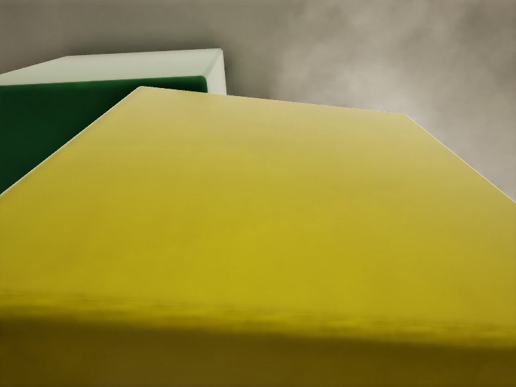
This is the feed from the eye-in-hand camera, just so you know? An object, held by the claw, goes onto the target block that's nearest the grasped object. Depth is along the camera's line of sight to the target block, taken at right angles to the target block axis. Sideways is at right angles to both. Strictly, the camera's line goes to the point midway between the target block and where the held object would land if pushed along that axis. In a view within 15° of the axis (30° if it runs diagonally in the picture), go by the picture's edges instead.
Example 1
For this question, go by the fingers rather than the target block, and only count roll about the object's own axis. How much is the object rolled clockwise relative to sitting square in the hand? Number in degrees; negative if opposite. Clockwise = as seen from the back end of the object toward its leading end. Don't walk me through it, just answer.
8
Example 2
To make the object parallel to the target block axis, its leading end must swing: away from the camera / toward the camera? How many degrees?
2° away
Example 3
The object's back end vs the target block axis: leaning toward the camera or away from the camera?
Away
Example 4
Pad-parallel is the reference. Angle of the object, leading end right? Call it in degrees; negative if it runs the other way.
0
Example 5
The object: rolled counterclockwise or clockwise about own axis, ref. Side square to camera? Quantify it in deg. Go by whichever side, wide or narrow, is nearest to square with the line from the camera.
7° clockwise
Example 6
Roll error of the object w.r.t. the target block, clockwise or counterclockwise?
Clockwise
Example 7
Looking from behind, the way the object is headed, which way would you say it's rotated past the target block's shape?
Clockwise.
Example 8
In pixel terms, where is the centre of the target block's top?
(107, 197)
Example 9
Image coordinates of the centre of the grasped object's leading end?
(260, 212)
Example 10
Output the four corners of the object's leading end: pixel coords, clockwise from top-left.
(137, 84), (407, 112), (345, 300), (151, 286)
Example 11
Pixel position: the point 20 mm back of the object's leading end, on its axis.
(261, 278)
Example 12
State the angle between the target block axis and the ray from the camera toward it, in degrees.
36
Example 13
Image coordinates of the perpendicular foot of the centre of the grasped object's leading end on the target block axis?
(100, 206)
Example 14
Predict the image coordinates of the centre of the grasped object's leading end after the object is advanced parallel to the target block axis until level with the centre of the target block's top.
(260, 203)
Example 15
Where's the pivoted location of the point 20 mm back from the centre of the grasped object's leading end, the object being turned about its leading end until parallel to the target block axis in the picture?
(264, 276)
